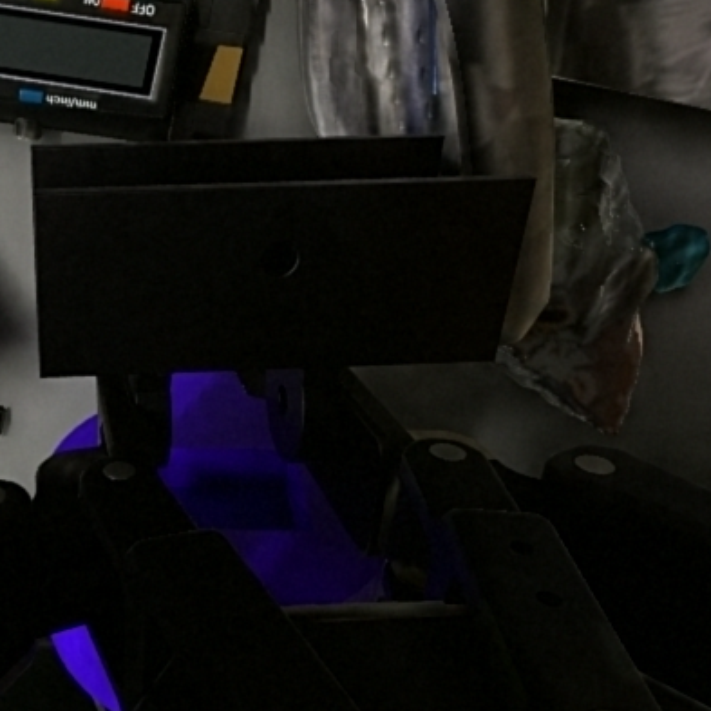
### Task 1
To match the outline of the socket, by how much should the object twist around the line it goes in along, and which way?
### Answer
Clockwise, 6.1°.
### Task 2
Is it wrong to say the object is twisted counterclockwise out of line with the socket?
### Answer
No
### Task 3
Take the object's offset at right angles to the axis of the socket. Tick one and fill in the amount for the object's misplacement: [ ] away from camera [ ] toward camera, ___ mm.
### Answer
Toward camera, 8.4 mm
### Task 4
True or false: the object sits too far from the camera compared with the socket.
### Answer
False
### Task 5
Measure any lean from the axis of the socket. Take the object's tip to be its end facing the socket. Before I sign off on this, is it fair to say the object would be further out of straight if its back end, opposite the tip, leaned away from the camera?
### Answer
Yes
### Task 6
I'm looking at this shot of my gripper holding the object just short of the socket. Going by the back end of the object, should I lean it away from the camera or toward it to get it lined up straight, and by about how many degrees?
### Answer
Toward the camera, 6.4°
